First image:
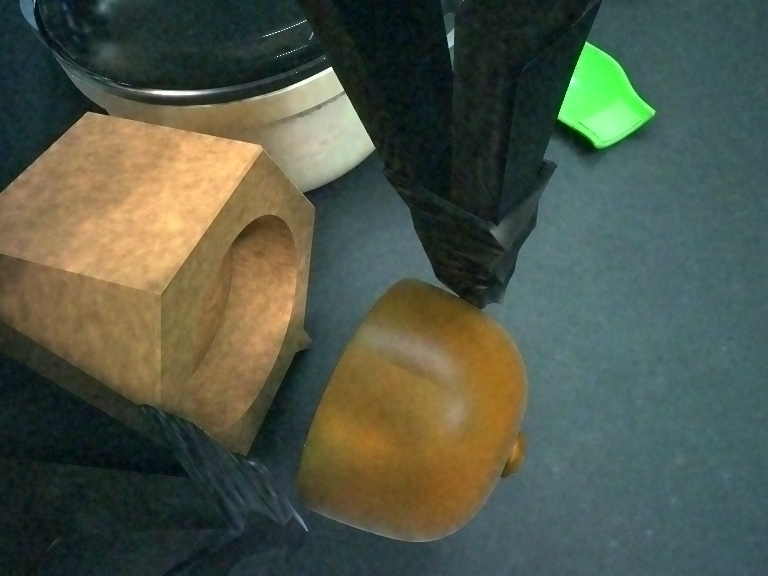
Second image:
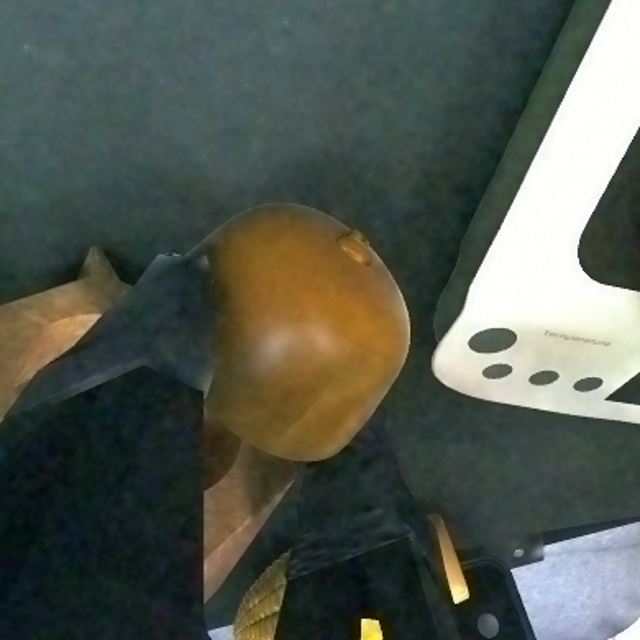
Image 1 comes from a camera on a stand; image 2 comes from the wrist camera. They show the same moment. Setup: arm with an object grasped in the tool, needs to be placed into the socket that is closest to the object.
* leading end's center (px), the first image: [362, 387]
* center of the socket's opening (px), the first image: [251, 323]
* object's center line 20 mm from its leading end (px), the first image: [460, 435]
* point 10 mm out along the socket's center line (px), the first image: [292, 334]
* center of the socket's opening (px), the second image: [135, 396]
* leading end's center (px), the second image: [256, 354]
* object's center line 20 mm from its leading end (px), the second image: [324, 285]
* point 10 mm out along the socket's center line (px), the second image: [154, 363]
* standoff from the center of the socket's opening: 32 mm
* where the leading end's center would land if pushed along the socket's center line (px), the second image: [184, 469]
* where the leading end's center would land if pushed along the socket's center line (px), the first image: [207, 345]
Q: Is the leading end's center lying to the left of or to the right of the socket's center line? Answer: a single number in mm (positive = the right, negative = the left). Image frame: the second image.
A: 17
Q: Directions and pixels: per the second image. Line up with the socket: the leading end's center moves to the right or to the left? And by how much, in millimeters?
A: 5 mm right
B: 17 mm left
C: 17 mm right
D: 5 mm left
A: B
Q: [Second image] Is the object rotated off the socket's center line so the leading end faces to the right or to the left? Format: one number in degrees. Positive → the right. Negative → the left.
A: -11
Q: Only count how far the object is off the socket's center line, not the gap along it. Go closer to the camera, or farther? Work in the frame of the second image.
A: Farther.
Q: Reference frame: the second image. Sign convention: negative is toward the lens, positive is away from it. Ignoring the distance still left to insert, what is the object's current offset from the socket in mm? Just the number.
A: -10
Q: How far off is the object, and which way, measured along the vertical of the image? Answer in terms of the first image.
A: 7 mm toward the bottom
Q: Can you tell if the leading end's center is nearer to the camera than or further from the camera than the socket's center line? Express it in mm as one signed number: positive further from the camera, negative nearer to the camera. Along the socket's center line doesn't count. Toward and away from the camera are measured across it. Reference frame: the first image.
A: -18
